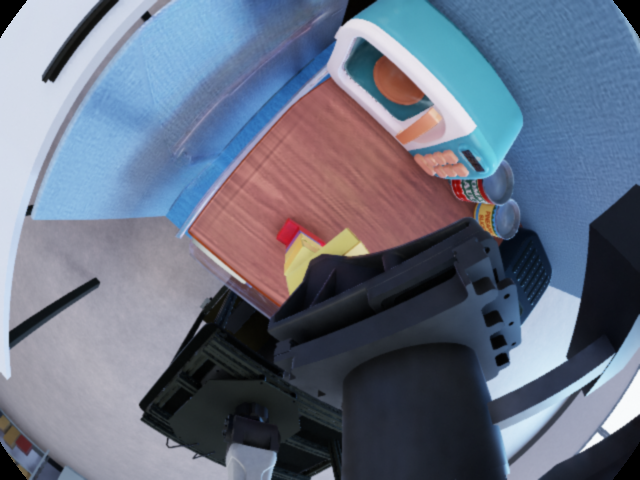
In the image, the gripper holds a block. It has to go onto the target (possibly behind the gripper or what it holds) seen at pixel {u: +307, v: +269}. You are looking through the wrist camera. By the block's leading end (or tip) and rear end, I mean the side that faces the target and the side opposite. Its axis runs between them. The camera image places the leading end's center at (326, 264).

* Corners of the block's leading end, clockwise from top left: (284, 276), (347, 226), (367, 252), (308, 298)
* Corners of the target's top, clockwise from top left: (302, 245), (332, 263), (312, 292), (283, 275)
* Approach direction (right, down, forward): [-0.13, -0.20, 0.97]
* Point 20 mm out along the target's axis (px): (310, 278)

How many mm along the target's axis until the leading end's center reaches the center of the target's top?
Unclear at this size: probably 0 to 21 mm. A closer look would help.
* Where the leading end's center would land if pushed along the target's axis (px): (324, 260)
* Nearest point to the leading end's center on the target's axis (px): (309, 274)

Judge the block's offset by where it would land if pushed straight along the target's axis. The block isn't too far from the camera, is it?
No, it isn't.

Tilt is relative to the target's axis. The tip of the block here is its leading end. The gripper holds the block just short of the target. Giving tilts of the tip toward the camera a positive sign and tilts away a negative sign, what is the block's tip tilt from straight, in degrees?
+11.2°

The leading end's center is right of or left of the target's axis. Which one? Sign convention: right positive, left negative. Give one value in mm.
15.6

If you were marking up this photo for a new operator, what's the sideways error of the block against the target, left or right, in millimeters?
Right, 15.6 mm

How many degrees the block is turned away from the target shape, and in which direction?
17.3° clockwise
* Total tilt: 11.3°
